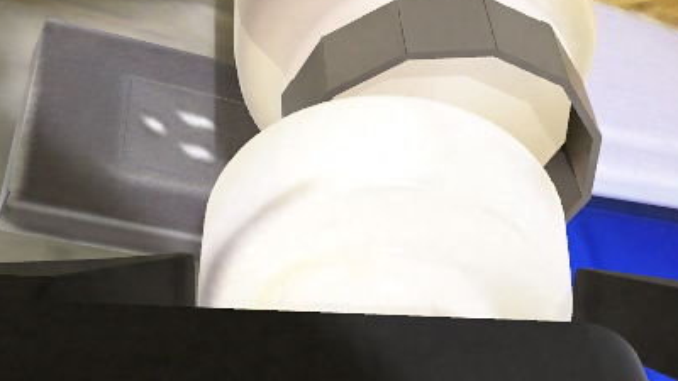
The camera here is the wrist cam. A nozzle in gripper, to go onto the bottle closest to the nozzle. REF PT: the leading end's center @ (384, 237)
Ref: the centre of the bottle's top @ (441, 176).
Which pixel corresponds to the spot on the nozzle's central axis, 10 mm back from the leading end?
(384, 288)

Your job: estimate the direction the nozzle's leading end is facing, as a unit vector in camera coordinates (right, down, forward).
[0.04, -0.67, 0.75]

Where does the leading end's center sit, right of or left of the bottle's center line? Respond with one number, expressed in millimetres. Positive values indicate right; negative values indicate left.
-10.1

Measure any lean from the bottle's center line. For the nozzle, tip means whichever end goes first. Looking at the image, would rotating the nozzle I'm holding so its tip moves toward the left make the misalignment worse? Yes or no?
No

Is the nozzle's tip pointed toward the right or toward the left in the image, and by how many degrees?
Toward the right, 6°

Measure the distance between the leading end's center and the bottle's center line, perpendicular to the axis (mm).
10.1
